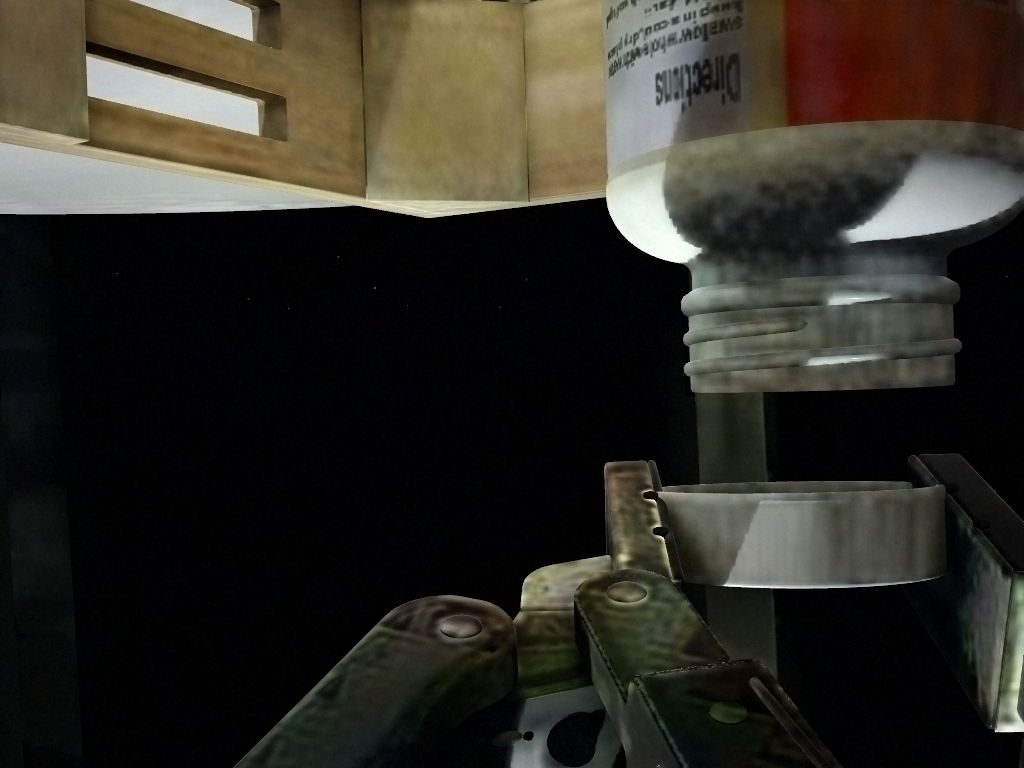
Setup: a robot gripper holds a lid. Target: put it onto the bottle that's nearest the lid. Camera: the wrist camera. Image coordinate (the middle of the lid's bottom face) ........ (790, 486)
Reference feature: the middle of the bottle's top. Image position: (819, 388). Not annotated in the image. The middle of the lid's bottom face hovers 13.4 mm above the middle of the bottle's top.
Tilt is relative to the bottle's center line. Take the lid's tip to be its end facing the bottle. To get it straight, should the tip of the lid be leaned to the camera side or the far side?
Lean it 3° to the camera side.

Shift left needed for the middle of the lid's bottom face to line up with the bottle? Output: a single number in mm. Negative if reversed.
-4.2

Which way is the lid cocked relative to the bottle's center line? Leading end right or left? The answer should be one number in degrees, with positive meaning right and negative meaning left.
0

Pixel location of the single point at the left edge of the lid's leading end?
(646, 489)

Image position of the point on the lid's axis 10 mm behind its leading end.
(793, 559)

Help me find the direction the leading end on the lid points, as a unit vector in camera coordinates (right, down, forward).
[-0.03, -1.00, 0.05]

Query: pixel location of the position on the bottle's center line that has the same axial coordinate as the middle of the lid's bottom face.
(822, 486)

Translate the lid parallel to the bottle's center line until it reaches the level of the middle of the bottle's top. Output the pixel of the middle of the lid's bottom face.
(787, 389)
